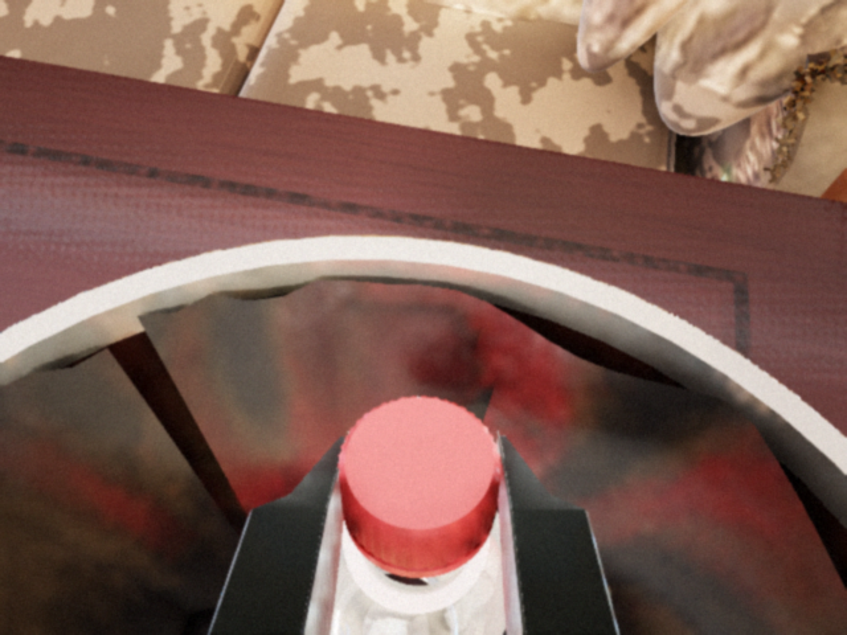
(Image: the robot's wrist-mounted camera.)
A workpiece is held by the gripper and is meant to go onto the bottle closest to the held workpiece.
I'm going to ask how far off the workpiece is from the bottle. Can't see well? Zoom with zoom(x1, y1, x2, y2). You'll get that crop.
zoom(250, 285, 600, 635)
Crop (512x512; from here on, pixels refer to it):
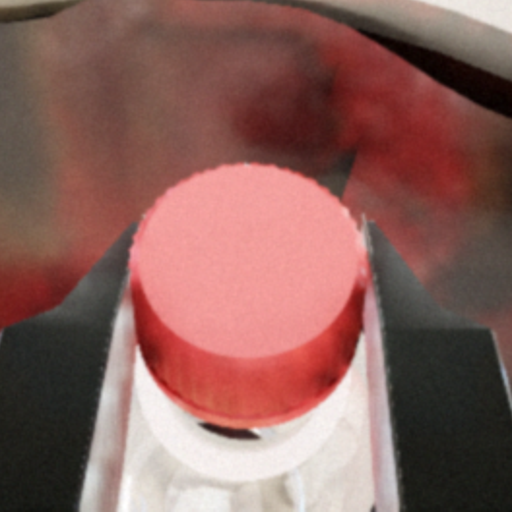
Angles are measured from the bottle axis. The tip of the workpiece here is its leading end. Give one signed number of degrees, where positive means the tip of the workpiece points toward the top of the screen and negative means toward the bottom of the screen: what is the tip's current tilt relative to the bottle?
-12
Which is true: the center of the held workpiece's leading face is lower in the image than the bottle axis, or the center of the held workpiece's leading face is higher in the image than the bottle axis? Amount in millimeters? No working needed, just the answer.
2.2 mm higher
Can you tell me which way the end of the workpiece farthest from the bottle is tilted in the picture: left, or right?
Left
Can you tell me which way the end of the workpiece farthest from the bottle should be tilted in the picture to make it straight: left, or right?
Right
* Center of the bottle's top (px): (243, 364)
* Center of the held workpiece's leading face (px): (248, 319)
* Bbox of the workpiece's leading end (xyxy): [137, 223, 359, 429]
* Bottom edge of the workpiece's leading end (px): (247, 429)
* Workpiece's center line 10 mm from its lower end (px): (248, 284)
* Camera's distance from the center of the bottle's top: 16.7 cm
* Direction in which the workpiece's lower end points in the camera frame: [0.00, 0.65, 0.76]
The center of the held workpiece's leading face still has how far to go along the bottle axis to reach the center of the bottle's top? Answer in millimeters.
Unclear when looking along the axis: probably 10 to 28 mm. A side view would help.
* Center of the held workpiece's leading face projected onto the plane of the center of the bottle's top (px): (242, 349)
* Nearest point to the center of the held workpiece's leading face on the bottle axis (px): (249, 335)
